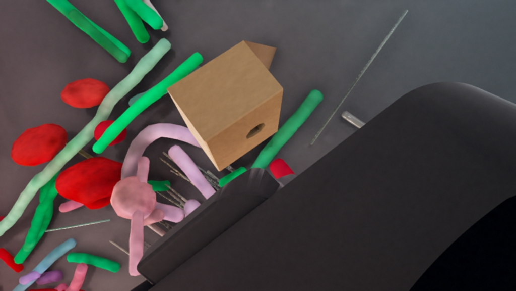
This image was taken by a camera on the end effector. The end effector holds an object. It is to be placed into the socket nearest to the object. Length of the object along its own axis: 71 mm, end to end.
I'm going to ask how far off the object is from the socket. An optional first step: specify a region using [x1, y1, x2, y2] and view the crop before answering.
[190, 90, 290, 190]
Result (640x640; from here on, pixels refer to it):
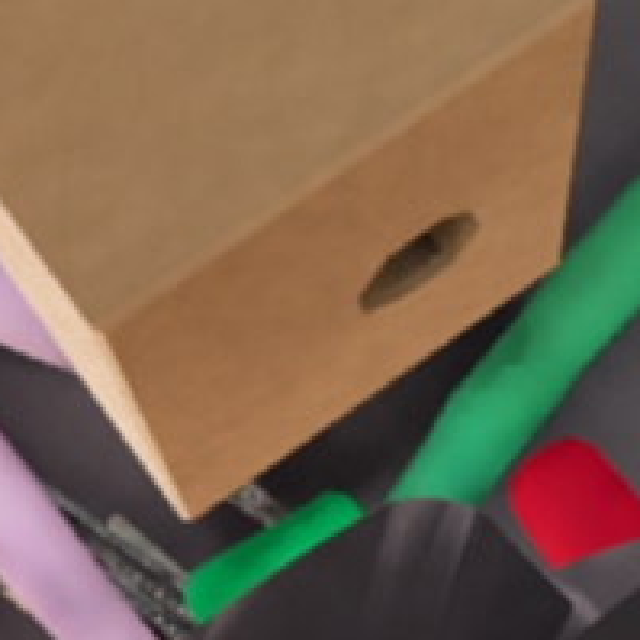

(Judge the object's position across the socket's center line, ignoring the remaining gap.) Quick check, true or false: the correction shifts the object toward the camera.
False

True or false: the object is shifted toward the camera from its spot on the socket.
True
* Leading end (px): [535, 456]
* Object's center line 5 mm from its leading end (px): [586, 527]
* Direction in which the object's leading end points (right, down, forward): [-0.54, -0.77, 0.34]
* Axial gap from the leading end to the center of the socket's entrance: 14.4 mm
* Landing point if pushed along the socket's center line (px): [385, 260]
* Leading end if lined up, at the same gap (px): [565, 451]
